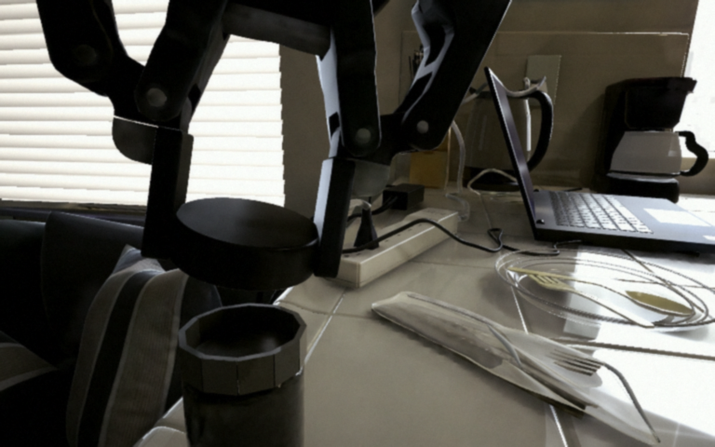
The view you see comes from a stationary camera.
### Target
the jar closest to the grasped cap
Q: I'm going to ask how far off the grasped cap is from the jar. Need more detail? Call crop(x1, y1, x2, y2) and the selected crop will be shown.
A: crop(150, 190, 370, 410)
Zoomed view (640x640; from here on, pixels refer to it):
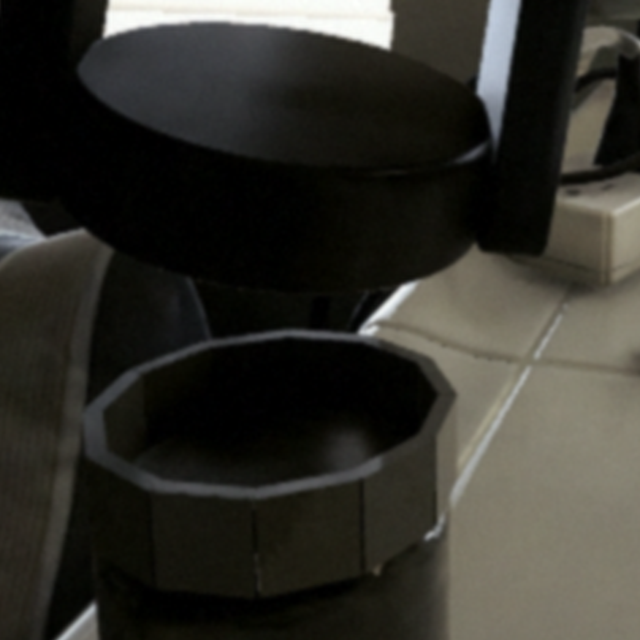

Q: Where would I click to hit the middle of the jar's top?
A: (273, 400)

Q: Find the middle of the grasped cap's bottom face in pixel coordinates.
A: (277, 195)

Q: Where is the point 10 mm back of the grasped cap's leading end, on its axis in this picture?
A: (290, 112)

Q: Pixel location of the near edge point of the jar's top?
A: (276, 497)

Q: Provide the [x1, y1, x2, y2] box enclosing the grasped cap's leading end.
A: [56, 118, 477, 297]

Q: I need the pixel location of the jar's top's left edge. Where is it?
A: (78, 419)

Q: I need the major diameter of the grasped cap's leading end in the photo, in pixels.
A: 423

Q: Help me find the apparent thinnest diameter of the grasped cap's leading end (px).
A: 173

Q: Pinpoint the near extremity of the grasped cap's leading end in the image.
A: (277, 295)

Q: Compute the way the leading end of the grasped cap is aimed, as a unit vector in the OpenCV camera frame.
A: [-0.22, 0.93, 0.30]

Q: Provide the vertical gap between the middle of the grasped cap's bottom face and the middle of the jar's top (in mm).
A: 21.3

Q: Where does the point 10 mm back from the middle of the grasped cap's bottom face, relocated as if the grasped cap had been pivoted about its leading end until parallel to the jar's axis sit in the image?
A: (274, 108)

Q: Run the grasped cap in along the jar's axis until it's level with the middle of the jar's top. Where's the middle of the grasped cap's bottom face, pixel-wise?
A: (284, 372)

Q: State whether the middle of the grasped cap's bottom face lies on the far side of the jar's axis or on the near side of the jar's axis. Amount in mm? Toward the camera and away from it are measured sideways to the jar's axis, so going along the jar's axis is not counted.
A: 6.7 mm to the far side

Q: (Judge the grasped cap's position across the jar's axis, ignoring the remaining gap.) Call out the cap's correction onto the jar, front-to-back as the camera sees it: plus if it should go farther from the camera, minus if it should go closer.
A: -6.7 mm

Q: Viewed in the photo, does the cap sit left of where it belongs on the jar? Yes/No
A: No

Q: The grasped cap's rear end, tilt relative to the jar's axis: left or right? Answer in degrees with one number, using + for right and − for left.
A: 10

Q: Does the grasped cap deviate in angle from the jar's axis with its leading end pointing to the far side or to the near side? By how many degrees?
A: 7° to the far side

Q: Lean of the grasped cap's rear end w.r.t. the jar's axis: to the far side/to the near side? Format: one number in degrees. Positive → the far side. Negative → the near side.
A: -7
